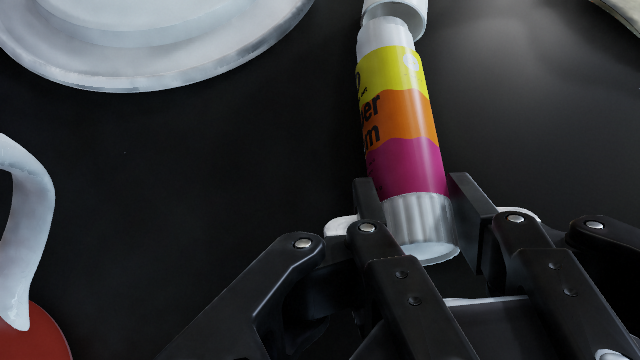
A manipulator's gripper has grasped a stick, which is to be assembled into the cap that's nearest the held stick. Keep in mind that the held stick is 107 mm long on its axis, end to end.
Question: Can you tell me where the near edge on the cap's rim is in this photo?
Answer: (396, 1)
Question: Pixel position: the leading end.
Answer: (382, 35)
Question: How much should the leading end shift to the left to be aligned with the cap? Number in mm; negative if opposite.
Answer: -3.9
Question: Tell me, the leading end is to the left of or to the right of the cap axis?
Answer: Left
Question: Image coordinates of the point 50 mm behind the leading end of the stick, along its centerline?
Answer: (397, 123)
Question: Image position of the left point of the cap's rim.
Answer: (362, 21)
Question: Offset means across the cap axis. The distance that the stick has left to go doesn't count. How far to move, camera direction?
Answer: 2.6 mm toward the camera.
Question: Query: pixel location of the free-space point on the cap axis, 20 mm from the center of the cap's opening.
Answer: (387, 58)
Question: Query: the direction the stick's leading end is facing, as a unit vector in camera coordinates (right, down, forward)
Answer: [-0.06, -0.89, 0.46]
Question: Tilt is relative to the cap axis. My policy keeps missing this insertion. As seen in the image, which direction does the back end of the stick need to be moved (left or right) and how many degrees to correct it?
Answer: Left, 13 degrees
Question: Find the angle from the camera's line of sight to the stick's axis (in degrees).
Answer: 46 degrees
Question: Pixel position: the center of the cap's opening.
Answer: (392, 25)
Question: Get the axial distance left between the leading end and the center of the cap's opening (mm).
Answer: 4.4 mm
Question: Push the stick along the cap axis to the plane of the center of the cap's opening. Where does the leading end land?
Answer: (383, 28)
